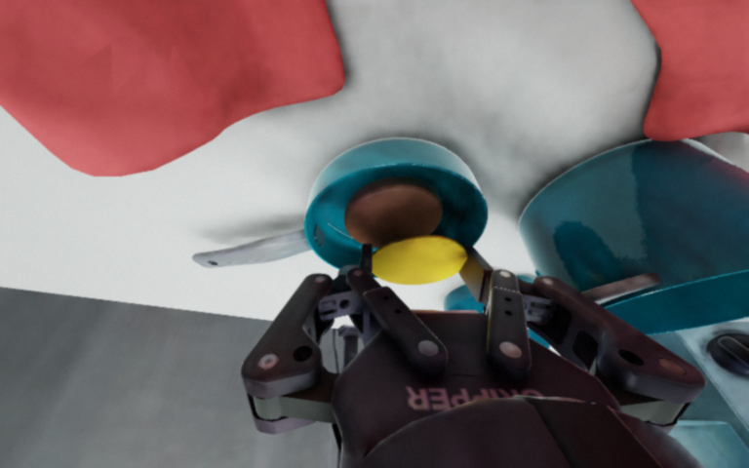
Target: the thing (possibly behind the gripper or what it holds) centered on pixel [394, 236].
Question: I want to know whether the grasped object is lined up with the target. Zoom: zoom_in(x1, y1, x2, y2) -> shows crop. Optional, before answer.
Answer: zoom_in(240, 40, 560, 360)
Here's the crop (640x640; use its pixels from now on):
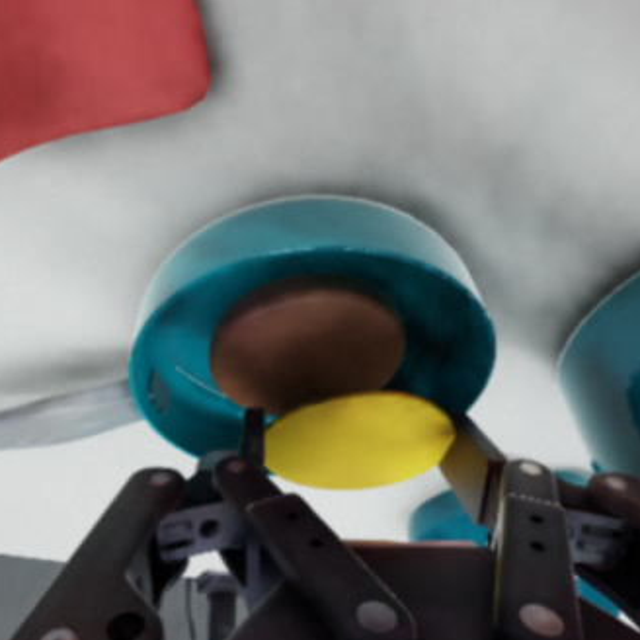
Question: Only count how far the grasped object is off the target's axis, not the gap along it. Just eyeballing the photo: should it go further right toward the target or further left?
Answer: It should go further left.
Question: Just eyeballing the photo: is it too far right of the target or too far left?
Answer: It's too far right.
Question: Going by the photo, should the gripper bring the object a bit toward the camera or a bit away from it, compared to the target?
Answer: A bit toward the camera, 22.0 mm.
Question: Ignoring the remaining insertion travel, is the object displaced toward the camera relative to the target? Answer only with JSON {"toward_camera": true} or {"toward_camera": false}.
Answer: {"toward_camera": false}
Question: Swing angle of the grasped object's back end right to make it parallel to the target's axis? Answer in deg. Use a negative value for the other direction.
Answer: 2
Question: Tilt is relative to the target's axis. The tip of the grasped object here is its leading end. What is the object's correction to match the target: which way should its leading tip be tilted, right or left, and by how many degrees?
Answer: Left, 2 degrees
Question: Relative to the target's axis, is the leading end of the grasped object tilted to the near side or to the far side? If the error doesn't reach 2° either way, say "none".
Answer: none
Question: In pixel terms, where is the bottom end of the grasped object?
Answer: (353, 444)
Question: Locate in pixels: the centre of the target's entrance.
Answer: (309, 393)
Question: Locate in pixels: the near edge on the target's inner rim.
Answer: (282, 255)
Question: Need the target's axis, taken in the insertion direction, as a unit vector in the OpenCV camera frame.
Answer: [-0.04, -0.80, 0.60]
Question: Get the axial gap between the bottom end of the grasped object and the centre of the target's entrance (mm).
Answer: 7.9 mm
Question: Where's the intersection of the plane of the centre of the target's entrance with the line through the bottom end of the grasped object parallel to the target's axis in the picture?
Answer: (350, 425)
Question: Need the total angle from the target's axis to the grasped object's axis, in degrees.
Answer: 3°
